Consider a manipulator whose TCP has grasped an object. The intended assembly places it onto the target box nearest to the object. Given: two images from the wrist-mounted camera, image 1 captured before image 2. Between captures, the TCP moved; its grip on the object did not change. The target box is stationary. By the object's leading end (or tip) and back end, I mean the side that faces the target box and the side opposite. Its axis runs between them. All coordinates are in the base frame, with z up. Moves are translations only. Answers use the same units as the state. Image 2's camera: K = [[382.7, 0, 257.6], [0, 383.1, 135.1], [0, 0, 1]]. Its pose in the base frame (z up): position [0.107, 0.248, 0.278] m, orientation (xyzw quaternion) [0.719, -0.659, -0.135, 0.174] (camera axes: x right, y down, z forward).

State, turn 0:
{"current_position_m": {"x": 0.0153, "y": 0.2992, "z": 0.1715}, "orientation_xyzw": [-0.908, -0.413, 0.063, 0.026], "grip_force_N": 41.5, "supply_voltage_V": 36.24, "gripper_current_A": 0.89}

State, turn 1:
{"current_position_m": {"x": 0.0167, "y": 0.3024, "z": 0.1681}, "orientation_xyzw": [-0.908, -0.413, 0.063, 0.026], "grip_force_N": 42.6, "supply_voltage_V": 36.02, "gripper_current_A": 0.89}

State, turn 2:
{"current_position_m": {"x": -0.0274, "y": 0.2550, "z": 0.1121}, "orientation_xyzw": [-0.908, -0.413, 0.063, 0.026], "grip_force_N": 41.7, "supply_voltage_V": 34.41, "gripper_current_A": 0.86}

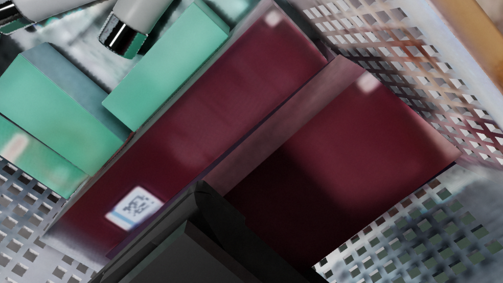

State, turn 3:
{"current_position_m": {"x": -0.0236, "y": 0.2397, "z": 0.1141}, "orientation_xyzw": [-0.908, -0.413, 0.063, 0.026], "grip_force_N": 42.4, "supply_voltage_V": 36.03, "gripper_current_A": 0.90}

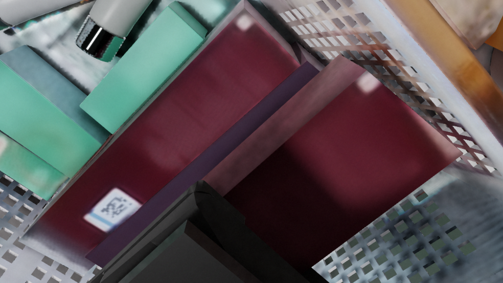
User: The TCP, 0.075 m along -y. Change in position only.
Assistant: {"x": 0.0000, "y": -0.0750, "z": 0.0000}
